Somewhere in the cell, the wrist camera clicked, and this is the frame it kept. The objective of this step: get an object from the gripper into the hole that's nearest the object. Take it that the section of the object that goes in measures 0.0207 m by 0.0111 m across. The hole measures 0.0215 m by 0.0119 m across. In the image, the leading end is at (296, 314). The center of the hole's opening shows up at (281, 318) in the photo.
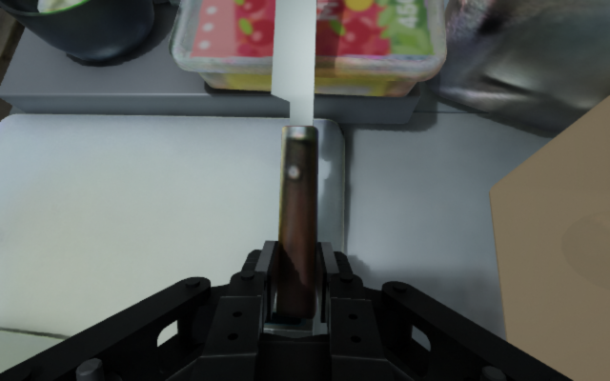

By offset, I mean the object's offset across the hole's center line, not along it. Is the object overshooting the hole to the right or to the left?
right
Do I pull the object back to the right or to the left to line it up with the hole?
left
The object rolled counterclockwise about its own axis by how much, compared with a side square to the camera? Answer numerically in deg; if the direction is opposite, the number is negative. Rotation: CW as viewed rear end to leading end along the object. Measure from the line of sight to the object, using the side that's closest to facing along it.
-13
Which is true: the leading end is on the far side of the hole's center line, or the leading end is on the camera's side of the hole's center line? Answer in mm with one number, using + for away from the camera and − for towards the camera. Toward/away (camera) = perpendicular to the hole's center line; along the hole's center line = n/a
0
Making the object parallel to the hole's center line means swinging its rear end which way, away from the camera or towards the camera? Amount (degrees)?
Away, 1°
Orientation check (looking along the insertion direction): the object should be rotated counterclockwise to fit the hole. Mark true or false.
True
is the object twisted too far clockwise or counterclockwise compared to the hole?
clockwise
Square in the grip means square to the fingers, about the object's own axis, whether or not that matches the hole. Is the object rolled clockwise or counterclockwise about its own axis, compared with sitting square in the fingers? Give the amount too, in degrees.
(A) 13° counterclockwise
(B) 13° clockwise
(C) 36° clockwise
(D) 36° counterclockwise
B
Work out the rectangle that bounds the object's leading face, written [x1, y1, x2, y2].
[275, 307, 316, 321]
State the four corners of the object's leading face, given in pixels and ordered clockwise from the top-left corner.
(281, 307), (316, 312), (313, 321), (275, 316)
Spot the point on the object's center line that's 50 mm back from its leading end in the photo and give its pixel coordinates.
(298, 220)
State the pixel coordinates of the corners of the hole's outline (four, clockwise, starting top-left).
(263, 311), (302, 314), (300, 325), (258, 322)
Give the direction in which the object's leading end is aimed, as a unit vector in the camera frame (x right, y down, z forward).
[-0.02, 1.00, 0.09]
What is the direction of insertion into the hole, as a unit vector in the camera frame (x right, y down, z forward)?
[-0.02, 1.00, 0.07]
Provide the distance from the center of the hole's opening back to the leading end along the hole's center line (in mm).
2 mm
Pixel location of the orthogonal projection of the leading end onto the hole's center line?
(281, 314)
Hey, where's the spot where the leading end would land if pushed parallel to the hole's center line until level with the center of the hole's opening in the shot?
(296, 318)
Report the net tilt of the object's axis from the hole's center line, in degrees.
1°
